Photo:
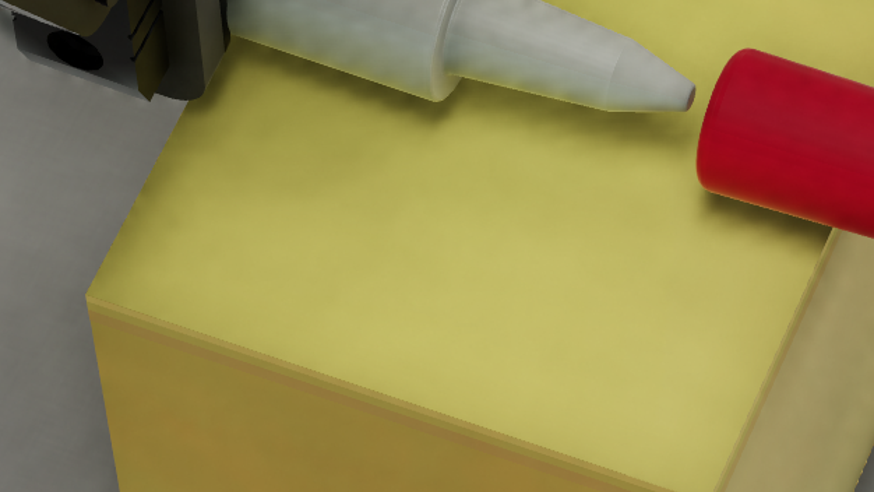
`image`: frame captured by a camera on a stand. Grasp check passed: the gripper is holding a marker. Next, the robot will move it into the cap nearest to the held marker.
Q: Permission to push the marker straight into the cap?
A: Yes. It's lined up and straight, so slide it straight in.

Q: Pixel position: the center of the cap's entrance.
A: [718, 116]

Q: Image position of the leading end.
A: [691, 98]

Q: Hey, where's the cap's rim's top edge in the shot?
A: [737, 55]

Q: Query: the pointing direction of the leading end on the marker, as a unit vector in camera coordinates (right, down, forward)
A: [0.92, 0.31, -0.23]

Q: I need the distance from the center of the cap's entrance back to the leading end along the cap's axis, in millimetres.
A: 3

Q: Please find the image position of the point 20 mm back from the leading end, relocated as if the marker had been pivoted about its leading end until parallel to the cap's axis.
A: [514, 44]

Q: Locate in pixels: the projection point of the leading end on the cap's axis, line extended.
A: [691, 108]

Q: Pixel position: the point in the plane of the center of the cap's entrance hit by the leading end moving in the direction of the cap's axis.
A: [718, 106]
